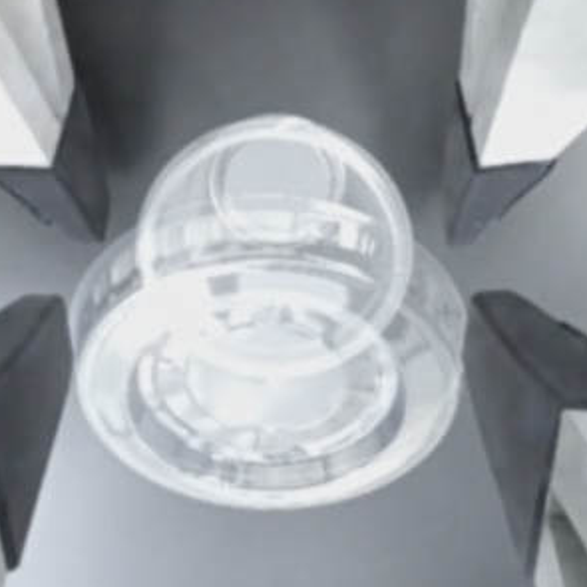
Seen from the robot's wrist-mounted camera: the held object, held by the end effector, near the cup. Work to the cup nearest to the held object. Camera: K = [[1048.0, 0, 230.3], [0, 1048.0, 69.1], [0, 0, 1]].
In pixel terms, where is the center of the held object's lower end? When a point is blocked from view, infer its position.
(266, 348)
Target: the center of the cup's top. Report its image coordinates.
(273, 254)
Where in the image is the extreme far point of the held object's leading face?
(257, 473)
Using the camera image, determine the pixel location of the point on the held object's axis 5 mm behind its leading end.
(265, 382)
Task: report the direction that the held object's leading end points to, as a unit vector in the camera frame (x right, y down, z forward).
[0.04, -0.55, 0.83]
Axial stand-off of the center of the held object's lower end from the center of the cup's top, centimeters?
4.10 cm
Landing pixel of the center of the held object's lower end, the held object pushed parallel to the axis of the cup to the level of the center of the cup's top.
(273, 222)
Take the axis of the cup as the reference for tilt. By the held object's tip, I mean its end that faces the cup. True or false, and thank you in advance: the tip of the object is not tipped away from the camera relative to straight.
True
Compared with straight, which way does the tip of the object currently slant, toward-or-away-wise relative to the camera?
Toward the camera
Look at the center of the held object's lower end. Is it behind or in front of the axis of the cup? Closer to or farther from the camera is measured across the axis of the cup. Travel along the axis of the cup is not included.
In front
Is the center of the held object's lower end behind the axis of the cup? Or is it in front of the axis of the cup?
In front
